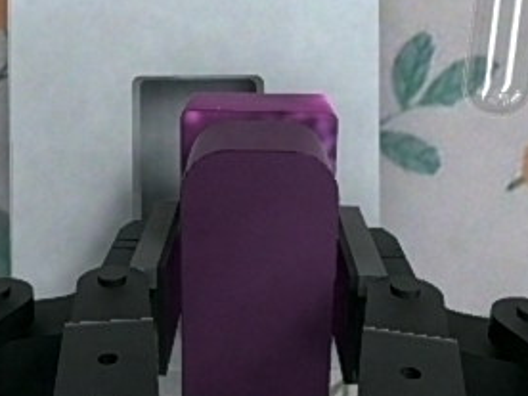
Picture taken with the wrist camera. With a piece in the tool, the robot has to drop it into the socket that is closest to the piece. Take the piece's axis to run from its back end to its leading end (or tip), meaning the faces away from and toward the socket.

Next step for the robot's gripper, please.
Swing the piece's back end 4° right and 13° up in the image, pivoting on its leading end. Move the piece 13.8 mm left and 3.0 mm up in the image. Then push it straight in.
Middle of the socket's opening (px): (198,200)
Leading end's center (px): (255,221)
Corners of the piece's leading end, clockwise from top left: (188,91), (328,93), (317,340), (189,335)
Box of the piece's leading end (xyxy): [188, 91, 328, 340]
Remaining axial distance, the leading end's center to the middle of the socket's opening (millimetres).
Unclear from nearly end-on: probably 11 to 30 mm. A side view would settle it.
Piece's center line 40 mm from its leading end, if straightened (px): (273,258)
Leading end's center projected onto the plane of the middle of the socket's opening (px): (250,211)
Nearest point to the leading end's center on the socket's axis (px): (198,208)
